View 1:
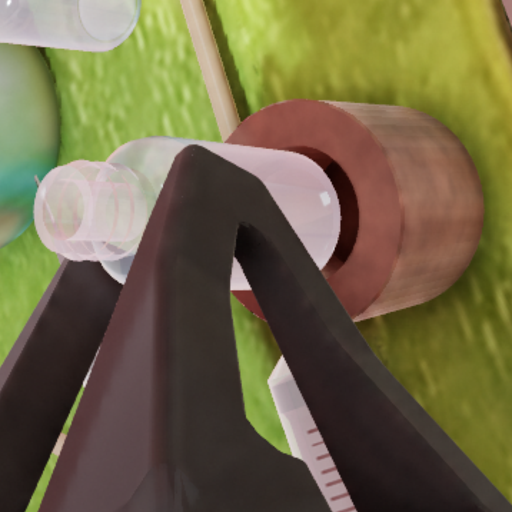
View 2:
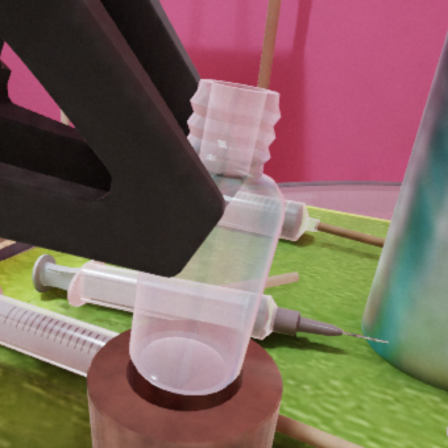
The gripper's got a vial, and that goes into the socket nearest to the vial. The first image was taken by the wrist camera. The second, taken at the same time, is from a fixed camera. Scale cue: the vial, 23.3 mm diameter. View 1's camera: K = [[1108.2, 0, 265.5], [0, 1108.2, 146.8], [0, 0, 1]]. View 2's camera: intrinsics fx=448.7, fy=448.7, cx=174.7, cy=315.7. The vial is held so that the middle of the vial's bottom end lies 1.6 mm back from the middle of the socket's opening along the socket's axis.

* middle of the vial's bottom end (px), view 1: (290, 219)
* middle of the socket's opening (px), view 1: (296, 215)
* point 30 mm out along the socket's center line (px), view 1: (194, 225)
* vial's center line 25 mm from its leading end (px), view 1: (194, 215)
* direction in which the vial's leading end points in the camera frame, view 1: [0.61, 0.08, 0.79]
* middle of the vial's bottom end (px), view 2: (184, 361)
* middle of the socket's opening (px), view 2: (184, 370)
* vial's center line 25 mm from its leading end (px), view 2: (206, 252)
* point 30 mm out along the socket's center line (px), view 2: (191, 234)
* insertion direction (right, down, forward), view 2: [-0.03, 0.85, 0.52]
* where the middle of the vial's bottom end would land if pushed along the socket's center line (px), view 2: (183, 368)
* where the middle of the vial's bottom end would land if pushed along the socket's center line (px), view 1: (295, 219)

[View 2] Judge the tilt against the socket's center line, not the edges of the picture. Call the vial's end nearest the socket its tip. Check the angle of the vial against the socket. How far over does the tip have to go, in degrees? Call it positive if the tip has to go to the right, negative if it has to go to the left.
+7°

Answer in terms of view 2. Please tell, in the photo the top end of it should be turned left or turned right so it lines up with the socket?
left

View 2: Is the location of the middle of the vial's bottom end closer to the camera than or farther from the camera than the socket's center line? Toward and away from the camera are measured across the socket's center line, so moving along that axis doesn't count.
farther

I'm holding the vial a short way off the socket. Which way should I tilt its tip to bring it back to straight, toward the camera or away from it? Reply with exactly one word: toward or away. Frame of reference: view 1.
away

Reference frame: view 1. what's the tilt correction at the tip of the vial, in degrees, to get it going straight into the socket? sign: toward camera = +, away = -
-5°
